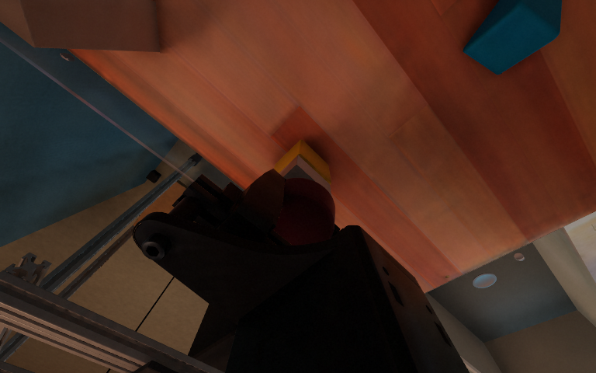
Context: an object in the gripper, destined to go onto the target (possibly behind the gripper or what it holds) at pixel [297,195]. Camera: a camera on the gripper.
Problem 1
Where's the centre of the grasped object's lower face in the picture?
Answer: (299, 208)
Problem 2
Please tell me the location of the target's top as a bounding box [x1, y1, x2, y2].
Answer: [262, 163, 332, 223]
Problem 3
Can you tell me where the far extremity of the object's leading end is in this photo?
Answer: (296, 235)
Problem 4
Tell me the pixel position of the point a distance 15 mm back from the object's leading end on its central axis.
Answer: (296, 225)
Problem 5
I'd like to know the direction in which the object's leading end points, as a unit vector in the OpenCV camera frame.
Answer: [0.10, -0.49, 0.87]
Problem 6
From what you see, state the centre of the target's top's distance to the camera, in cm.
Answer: 13.5 cm
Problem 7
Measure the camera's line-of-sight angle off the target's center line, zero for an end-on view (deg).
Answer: 31.6°
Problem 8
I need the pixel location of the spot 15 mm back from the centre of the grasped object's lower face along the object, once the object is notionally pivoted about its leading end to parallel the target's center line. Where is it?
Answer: (297, 225)
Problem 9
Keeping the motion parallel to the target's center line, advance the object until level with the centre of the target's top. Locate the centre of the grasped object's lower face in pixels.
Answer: (299, 200)
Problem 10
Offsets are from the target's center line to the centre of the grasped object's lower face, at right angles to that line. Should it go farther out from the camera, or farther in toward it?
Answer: Farther in toward the camera, 3.2 mm.
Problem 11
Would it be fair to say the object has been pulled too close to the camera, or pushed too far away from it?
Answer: pushed
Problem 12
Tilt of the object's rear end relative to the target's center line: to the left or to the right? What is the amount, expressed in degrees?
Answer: Left, 2.7°
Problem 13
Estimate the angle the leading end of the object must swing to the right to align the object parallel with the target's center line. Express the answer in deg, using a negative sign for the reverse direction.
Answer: -2.7
